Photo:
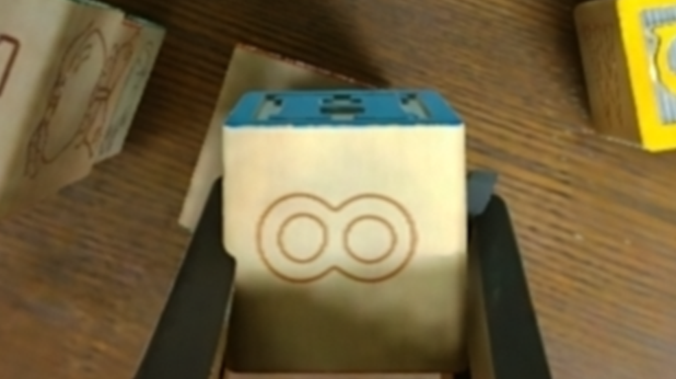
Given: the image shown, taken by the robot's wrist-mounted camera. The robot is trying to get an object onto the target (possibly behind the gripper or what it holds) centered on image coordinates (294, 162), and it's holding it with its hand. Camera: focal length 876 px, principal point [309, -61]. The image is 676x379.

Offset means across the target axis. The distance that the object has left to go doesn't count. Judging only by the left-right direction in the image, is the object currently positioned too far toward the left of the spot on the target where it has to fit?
No
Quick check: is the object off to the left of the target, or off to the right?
It's off to the right.
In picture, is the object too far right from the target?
Yes
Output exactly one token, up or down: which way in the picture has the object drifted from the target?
down
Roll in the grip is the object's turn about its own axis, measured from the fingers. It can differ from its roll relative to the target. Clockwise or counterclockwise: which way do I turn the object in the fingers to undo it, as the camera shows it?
clockwise
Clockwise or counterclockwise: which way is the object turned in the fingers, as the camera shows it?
counterclockwise
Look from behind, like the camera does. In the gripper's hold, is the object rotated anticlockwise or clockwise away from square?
It's rotated anticlockwise by 4.9 degrees.
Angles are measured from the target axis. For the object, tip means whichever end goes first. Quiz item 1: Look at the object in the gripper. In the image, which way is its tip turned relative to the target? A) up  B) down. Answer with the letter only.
A
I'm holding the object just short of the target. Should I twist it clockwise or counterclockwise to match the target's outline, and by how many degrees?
Clockwise, 18.2 degrees.
